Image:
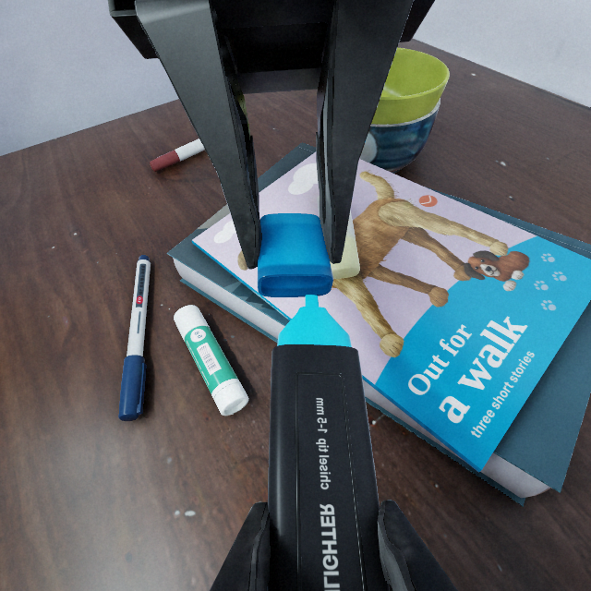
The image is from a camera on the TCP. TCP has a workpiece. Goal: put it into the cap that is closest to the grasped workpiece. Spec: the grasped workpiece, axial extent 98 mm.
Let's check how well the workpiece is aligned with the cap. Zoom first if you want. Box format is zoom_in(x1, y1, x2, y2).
zoom_in(240, 200, 410, 370)
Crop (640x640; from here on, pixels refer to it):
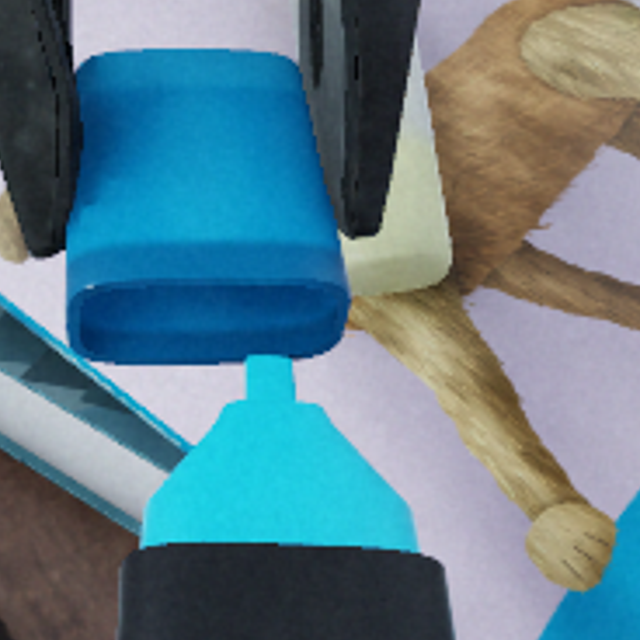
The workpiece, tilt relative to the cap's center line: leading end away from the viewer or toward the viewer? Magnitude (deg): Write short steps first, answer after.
If it were straight, the workpiece would be seen about 54° from end-on
It's seen about 49° from end-on
Its tail end leans 54 - 49 = 5° toward the viewer, so its leading end points away from the viewer
=> 5° away
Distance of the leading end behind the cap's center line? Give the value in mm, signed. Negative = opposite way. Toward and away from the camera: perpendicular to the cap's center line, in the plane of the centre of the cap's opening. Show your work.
Leading end at (268, 357), cap at (208, 323)
Gap along the axis ≈ 1.9 mm
Pushed straight in, it lands at (266, 342)
Its miss has a component of 25.0 px away from the viewer
Scale that way ≈ 6.25 px/mm
Offset = 25.0 / 6.25 = 4.0 mm
=> +4.0
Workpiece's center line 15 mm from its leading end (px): (274, 485)
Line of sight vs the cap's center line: 53°
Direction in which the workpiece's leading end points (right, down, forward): [-0.01, -0.76, 0.65]
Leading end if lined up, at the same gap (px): (209, 338)
